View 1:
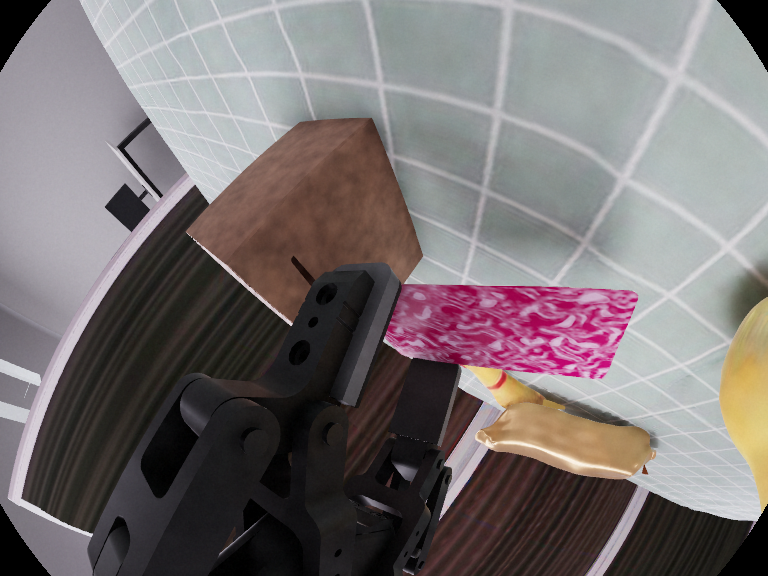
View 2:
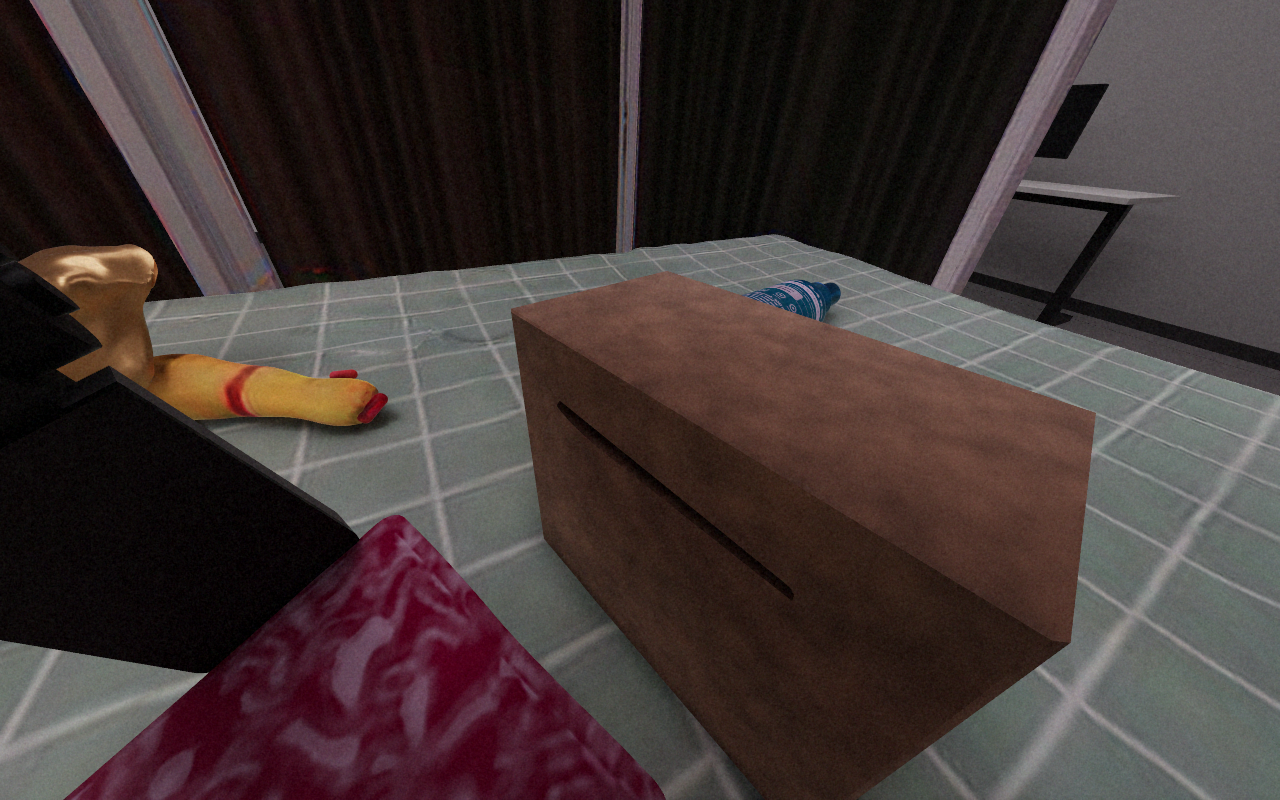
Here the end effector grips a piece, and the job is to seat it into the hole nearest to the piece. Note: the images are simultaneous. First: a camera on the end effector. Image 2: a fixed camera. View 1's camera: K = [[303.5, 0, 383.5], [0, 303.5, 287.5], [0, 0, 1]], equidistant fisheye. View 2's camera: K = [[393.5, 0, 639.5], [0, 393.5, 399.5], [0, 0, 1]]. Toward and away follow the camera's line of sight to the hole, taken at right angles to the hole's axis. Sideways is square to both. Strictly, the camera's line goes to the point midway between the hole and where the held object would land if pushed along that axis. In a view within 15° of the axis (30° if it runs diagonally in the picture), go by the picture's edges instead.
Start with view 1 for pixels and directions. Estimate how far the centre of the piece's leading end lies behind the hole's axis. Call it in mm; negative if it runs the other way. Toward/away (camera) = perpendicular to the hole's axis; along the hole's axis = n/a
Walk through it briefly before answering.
View 1: leading end at [371, 326], hole at [326, 297]
View 2: leading end at [500, 616], hole at [647, 481]
Let g be the gap along the axis, d the offset away from view 1's camera, and s the offset downward in view 1
s ≈ 1.1 mm
In view 1 it looks 20.4 mm out along the axis: 0.74 g + 0.67 d = 20.4
In view 2 it looks 3.8 mm across the axis (down is positive): -0.7 d - 0.71 s = 3.8
Solving: g = 33.5 mm, d = -6.5 mm
Final answer: -6.5

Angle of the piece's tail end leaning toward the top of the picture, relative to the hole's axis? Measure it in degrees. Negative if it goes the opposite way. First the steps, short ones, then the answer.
Leading end at [371, 326]
50 mm back along its center line: [503, 339]
If it were straight, that would be at [488, 388]
The difference has a component of 49.5 px toward the top of the picture
At about 3.16 px/mm, that's 49.5 / 3.16 = 15.7 mm
Its tail end leans asin(15.7 / 50) = 18° that way, so its leading end points toward the bottom of the picture
Final answer: 18

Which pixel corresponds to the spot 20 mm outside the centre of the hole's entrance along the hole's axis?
[357, 314]

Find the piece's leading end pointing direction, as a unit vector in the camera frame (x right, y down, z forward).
[-0.84, -0.03, 0.54]

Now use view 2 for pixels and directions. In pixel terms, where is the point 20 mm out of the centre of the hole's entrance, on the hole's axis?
[560, 539]

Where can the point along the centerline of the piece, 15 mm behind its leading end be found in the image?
[397, 736]

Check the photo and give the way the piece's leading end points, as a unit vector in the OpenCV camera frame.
[0.60, -0.64, 0.48]

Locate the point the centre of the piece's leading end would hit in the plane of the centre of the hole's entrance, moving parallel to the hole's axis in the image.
[672, 490]

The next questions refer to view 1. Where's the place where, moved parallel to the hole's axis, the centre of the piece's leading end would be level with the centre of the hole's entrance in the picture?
[317, 294]

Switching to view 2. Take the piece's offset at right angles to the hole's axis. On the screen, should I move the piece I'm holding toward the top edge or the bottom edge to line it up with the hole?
top

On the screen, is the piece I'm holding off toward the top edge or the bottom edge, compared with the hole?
bottom

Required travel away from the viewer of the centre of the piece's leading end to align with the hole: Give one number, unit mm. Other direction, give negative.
5.3

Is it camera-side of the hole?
Yes.
